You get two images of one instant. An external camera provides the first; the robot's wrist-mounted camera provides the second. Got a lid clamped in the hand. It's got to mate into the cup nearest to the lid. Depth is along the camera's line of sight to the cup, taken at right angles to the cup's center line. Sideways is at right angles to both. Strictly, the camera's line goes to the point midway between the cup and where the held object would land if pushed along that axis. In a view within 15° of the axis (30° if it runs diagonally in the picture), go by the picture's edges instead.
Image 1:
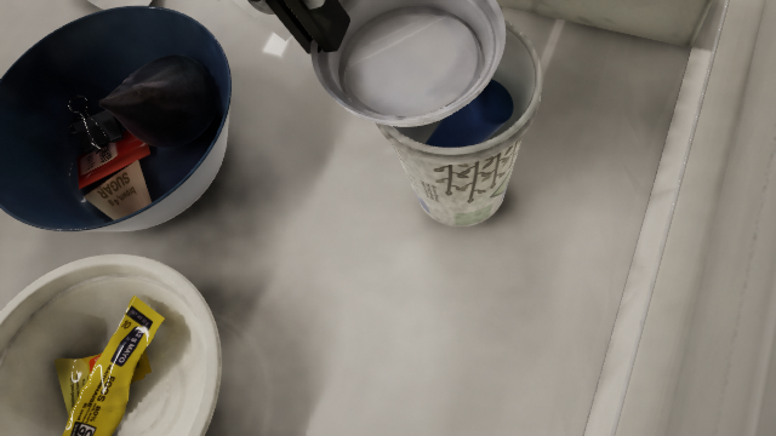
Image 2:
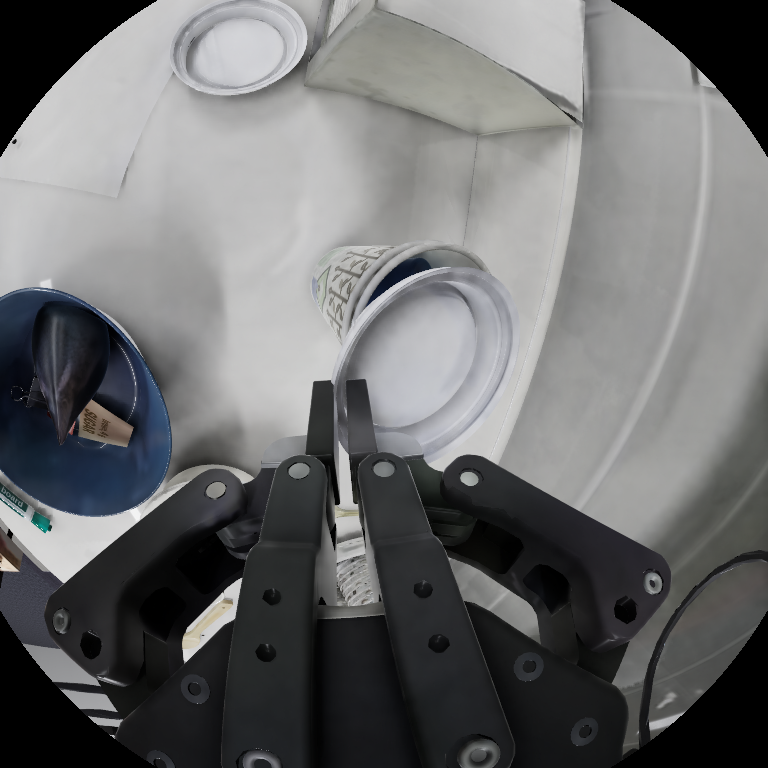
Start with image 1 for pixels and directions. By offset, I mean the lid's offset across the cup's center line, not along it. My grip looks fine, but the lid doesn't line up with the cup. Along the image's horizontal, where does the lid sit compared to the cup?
To the left of it.
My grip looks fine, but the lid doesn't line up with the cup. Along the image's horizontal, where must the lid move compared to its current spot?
To the right of it.
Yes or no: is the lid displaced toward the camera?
No
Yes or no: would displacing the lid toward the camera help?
Yes
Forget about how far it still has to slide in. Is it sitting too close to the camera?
No
